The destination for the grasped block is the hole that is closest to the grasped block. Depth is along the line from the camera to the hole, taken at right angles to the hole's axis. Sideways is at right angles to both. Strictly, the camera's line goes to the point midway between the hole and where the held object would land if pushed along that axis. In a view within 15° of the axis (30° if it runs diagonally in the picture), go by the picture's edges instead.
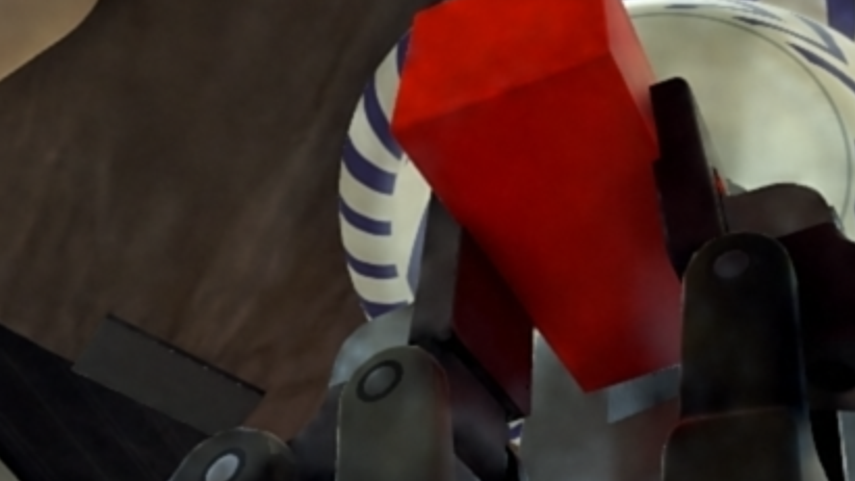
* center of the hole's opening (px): (679, 336)
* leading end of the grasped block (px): (656, 306)
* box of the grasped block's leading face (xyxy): [578, 225, 749, 397]
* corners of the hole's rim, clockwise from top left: (611, 316), (745, 257), (762, 360), (605, 425)
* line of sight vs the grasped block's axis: 44°
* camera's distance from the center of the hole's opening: 16.2 cm
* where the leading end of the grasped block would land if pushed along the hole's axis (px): (681, 341)

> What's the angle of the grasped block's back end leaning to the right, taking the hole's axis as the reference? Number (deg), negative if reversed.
4

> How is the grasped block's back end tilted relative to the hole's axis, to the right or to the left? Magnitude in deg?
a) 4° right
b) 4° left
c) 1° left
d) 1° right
a

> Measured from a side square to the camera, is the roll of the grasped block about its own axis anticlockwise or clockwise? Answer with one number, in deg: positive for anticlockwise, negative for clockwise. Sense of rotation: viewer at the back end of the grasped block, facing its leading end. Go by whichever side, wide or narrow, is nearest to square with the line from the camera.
-17

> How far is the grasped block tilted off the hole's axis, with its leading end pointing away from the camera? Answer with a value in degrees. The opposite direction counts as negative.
13
